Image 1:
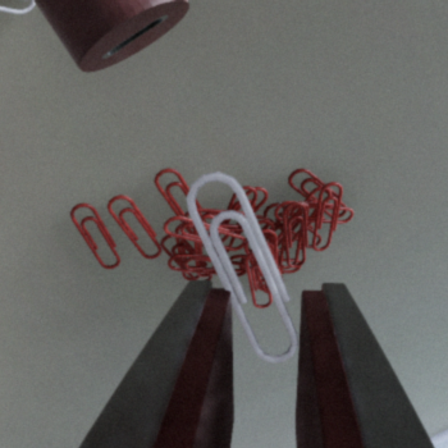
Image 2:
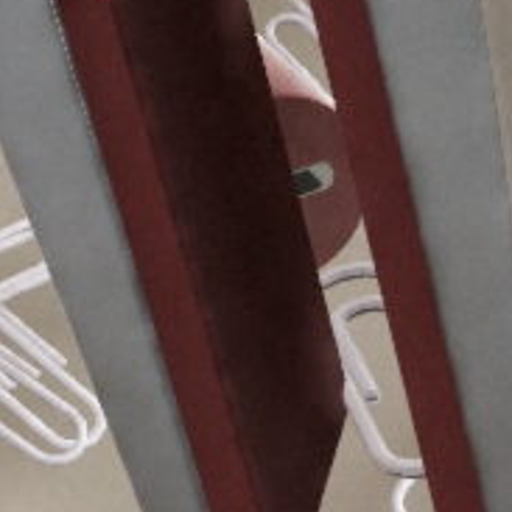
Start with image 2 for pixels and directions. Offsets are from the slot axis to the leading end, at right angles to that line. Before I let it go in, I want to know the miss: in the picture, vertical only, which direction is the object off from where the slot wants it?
Up

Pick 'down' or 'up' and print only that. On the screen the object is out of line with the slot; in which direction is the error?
up

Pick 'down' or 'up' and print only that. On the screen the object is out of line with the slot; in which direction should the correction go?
down

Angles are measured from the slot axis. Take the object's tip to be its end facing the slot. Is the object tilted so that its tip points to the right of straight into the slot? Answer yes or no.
yes

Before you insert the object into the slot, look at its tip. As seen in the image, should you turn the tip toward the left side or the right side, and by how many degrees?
The left side, 7 degrees

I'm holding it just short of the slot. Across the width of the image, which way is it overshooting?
To the left.

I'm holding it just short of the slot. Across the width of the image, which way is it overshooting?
To the left.

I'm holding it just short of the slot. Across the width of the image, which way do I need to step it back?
To the right.
